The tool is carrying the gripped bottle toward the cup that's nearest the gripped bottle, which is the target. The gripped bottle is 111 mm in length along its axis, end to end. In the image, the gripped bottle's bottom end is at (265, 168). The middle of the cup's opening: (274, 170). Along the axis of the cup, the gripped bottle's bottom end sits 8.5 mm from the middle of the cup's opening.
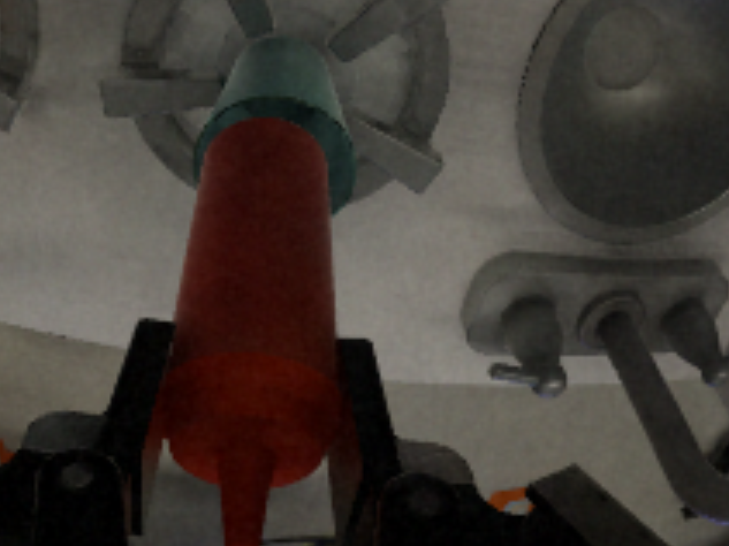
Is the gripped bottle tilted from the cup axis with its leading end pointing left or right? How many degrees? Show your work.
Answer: Leading end at (265, 168)
50 mm back along its center line: (257, 294)
If it were straight, that would be at (255, 284)
The difference has a component of 2.0 px right
At about 4.58 px/mm, that's 2.0 / 4.58 = 0.4 mm
Its back end leans asin(0.4 / 50) = 0° that way
Answer: 0°
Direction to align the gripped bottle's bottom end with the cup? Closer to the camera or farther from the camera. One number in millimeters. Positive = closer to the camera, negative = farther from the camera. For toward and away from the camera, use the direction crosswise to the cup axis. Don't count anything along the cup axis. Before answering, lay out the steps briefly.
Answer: Leading end at (265, 168), cup at (274, 170)
Gap along the axis ≈ 8.5 mm
Pushed straight in, it lands at (266, 154)
Its miss has a component of 15.8 px closer to the camera
Scale that way ≈ 2.93 px/mm
Offset = 15.8 / 2.93 = 5.4 mm
Answer: -5.4
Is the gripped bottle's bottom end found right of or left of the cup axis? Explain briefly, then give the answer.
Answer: Leading end at (265, 168), cup at (274, 170)
Gap along the axis ≈ 8.5 mm
Pushed straight in, it lands at (266, 154)
Its miss has a component of 9.1 px left
Scale that way ≈ 3.4 px/mm
Offset = 9.1 / 3.4 = 2.7 mm
Answer: Left
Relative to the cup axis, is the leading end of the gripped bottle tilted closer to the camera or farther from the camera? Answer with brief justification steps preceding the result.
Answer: If it were straight, the gripped bottle would be seen about 31° from end-on
It's seen about 34° from end-on
Its back end leans 34 - 31 = 3° farther from the camera, so its leading end points closer to the camera
Answer: Closer
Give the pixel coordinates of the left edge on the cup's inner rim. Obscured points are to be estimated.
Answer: (195, 164)
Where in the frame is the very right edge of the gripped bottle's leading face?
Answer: (327, 172)
